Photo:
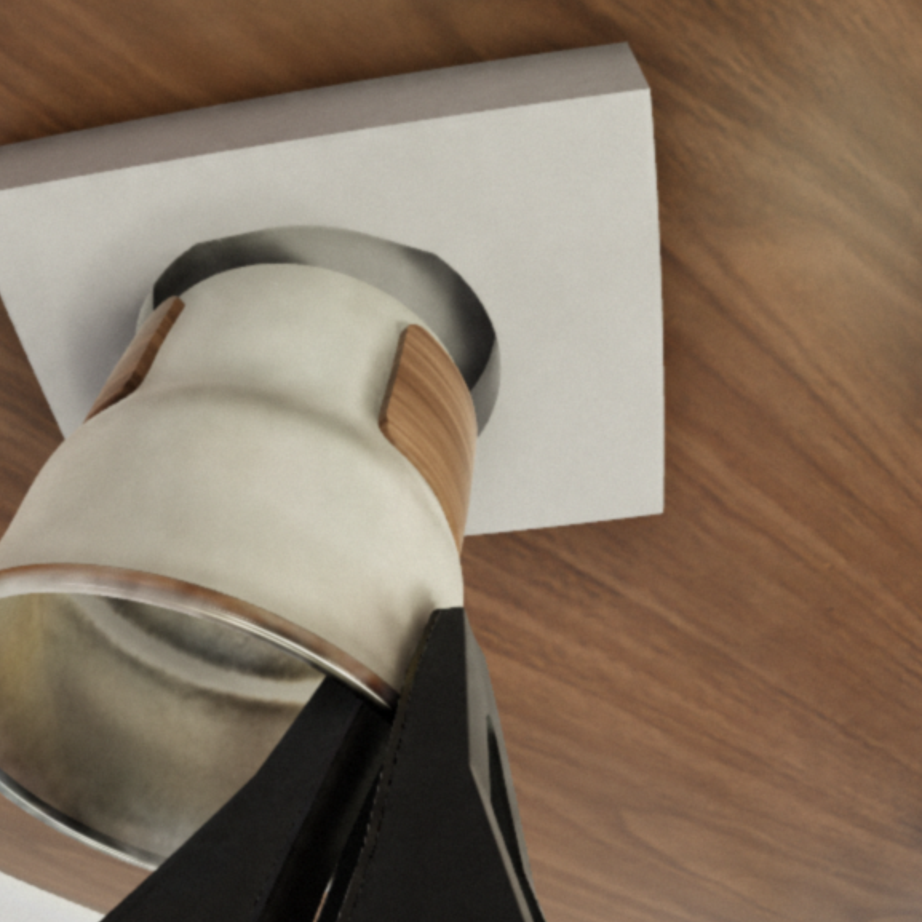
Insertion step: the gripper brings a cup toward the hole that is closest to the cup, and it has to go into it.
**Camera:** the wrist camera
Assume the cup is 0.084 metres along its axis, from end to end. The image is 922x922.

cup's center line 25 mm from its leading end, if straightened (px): [288, 494]
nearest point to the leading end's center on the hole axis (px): [313, 386]
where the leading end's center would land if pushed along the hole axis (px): [304, 391]
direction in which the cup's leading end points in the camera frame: [0.24, -0.52, 0.82]
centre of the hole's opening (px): [315, 374]
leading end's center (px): [302, 403]
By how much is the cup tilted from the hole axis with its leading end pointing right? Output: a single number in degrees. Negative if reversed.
7
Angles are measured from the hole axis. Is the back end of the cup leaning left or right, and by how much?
Left, 7°
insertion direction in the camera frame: [0.13, -0.55, 0.82]
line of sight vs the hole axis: 39°
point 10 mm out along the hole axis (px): [310, 407]
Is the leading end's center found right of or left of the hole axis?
left
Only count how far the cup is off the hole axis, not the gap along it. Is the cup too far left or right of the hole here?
left
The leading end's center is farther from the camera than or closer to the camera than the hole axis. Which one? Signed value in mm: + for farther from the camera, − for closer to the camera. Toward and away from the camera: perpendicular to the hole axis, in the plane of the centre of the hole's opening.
4.6
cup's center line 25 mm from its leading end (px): [271, 490]
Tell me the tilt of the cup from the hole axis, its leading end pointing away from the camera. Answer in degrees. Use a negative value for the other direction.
1
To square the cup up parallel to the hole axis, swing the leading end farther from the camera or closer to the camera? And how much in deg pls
1° closer
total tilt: 7°
